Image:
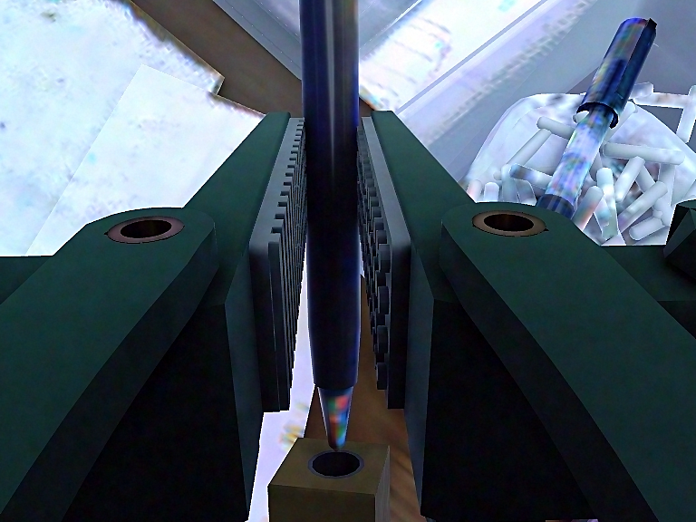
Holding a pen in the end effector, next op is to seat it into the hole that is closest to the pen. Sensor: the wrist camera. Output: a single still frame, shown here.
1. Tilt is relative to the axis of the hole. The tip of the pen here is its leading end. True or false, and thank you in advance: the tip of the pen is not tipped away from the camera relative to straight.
False
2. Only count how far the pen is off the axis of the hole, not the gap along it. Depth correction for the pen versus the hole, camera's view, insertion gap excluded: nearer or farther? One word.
nearer
